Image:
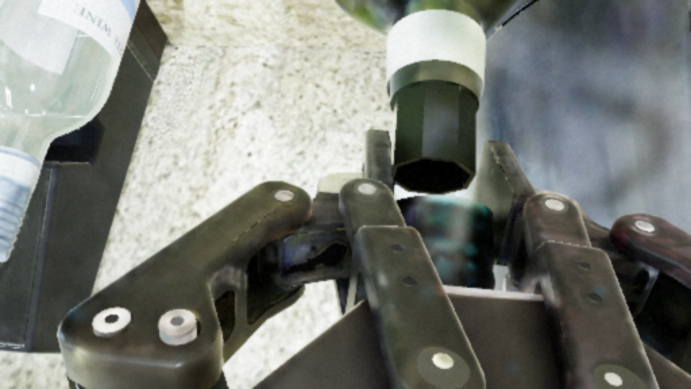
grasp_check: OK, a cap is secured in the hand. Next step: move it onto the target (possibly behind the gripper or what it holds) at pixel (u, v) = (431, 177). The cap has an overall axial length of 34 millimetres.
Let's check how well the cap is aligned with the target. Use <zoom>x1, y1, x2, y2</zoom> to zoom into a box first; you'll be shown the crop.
<zoom>330, 130, 490, 290</zoom>
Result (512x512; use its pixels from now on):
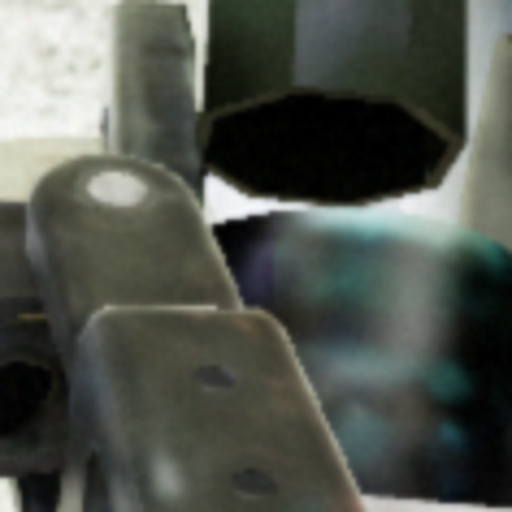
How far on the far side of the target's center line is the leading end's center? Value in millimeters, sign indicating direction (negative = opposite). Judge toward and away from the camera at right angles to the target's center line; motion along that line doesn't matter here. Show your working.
Leading end at [340, 277], target at [324, 151]
Gap along the axis ≈ 13.4 mm
Pushed straight on, it lands at [344, 141]
Its miss has a component of 11.2 px to the near side
Scale that way ≈ 4.86 px/mm
Offset = 11.2 / 4.86 = 2.3 mm
Answer: -2.3
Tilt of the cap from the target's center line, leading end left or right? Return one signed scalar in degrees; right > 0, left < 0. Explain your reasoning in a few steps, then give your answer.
Leading end at [340, 277]
10 mm back along its center line: [338, 385]
If it were straight, that would be at [336, 384]
The difference has a component of 1.9 px right
At about 11.91 px/mm, that's 1.9 / 11.91 = 0.2 mm
Its back end leans asin(0.2 / 10) = 1° that way, so its leading end points left
Answer: -1
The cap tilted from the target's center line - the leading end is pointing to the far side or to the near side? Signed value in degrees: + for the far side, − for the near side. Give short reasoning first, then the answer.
If it were straight, the cap would be seen about 68° from end-on
It's seen about 69° from end-on
Its back end leans 69 - 68 = 1° to the far side, so its leading end points to the near side
Answer: -1
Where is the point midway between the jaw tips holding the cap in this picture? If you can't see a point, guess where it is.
[325, 103]
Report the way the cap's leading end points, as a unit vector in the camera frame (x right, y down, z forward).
[0.08, -0.92, 0.39]
